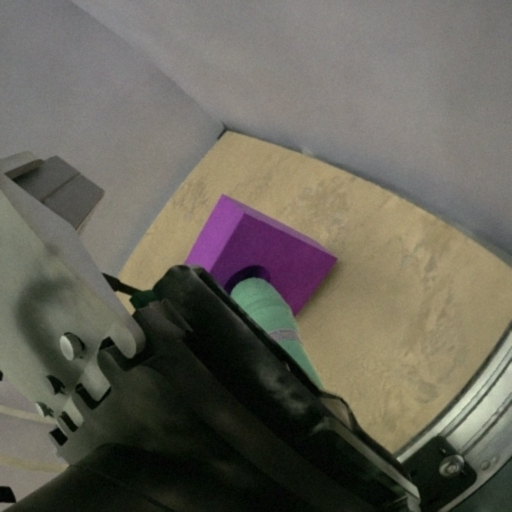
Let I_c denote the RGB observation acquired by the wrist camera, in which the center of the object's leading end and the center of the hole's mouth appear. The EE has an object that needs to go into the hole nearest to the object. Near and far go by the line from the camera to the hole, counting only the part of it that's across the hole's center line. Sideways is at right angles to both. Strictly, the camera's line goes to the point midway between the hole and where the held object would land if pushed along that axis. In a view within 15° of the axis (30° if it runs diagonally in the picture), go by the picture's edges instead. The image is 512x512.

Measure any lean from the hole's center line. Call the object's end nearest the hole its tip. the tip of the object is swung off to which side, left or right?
right
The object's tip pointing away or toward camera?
away
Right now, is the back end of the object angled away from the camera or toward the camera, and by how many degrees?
Toward the camera, 9.8 degrees
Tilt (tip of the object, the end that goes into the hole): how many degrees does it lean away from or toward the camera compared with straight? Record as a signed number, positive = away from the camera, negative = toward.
9.8°
